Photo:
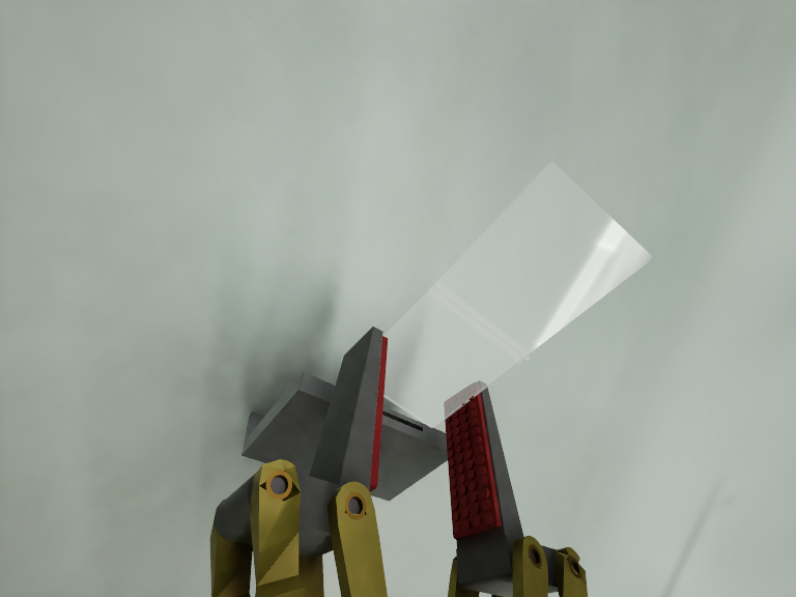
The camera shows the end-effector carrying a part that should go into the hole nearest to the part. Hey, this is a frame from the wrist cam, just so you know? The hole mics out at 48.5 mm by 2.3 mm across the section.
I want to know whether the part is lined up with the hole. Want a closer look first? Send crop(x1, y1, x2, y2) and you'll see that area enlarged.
crop(270, 50, 700, 480)
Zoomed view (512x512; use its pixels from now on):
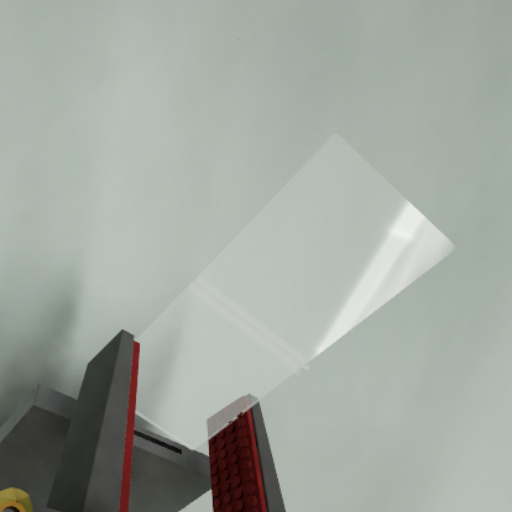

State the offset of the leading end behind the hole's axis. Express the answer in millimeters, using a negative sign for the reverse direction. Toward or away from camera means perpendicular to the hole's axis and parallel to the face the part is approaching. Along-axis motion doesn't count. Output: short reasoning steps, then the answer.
Leading end at (145, 418), hole at (132, 431)
Gap along the axis ≈ 7.4 mm
Pushed straight in, it lands at (133, 428)
Its miss has a component of 2.7 px away from the viewer
Scale that way ≈ 1.75 px/mm
Offset = 2.7 / 1.75 = 1.5 mm
Final answer: 1.5

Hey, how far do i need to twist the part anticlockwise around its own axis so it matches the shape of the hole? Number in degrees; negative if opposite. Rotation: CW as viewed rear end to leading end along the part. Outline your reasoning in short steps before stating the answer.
Across its leading end, its midline runs from (93, 384) to (193, 450)
Matched to the hole, that would run from (91, 394) to (193, 439)
So it's rolled about 12° clockwise
Final answer: 12

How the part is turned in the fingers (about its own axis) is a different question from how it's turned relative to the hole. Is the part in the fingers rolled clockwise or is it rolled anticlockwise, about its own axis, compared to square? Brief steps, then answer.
Across its leading end, its midline runs from (93, 384) to (193, 450)
Square in the fingers, that would run from (91, 394) to (193, 439)
So it's rolled about 12° clockwise
Final answer: clockwise

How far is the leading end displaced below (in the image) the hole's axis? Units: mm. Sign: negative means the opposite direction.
-0.6

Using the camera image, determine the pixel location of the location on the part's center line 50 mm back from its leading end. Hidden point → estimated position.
(237, 336)

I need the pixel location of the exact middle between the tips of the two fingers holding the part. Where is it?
(175, 383)

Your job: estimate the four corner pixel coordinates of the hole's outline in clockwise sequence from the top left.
(77, 405), (181, 449), (181, 454), (77, 410)

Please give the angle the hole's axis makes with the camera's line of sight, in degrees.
49°

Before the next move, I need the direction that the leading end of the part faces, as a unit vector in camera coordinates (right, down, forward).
[-0.61, 0.66, 0.44]

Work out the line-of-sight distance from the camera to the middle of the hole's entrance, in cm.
17.0 cm

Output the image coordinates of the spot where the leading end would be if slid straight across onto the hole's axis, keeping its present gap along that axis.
(144, 421)

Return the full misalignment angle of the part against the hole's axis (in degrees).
0°
